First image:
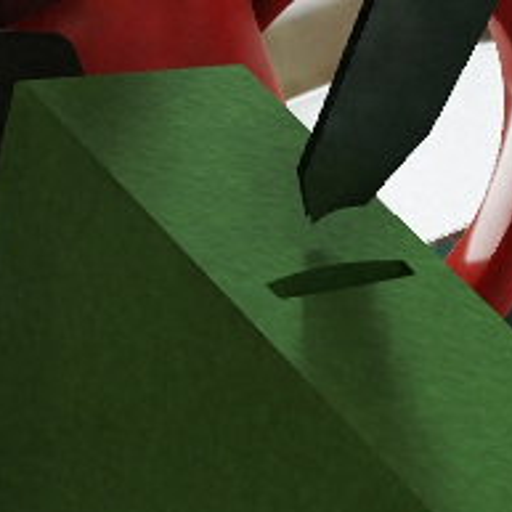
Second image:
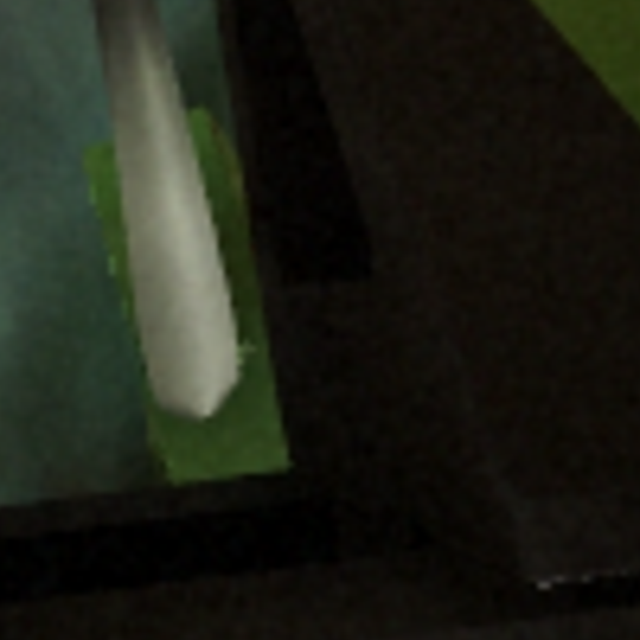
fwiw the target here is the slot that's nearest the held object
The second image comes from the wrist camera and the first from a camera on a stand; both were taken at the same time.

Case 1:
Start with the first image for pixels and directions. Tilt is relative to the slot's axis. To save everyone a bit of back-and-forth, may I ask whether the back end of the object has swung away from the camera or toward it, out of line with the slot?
Toward

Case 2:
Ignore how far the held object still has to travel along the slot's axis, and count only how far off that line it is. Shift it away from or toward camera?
Toward

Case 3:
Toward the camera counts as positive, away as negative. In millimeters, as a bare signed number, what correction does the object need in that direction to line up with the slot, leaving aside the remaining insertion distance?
7.3

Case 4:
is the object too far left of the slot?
yes

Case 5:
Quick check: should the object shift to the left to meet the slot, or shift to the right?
It should shift to the right.

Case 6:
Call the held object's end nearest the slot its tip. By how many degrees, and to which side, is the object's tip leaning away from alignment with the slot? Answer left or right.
4 degrees, left
